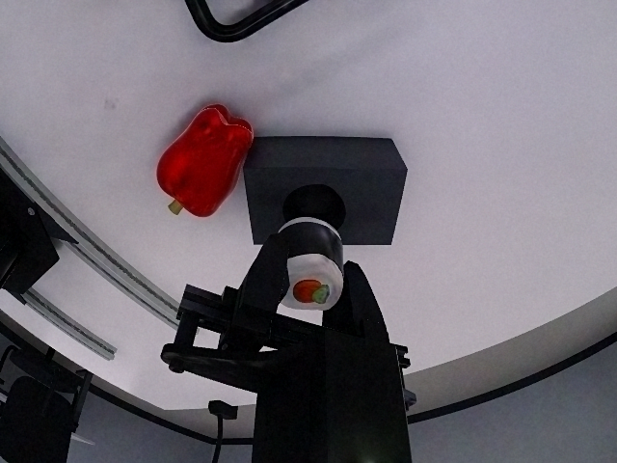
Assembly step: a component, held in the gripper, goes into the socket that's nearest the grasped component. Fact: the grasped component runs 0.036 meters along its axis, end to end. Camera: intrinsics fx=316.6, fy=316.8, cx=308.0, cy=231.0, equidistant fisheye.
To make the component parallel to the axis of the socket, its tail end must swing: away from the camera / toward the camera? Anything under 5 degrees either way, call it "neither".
neither
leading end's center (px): x=309, y=241
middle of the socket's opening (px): x=315, y=212
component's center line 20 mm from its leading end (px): x=308, y=270
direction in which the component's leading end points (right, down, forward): [0.01, -0.65, 0.76]
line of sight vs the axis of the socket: 37 degrees
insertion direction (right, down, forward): [0.00, -0.66, 0.76]
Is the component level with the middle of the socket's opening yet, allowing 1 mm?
no
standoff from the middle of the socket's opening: 27 mm
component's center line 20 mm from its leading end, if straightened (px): x=309, y=270
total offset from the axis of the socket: 4 mm
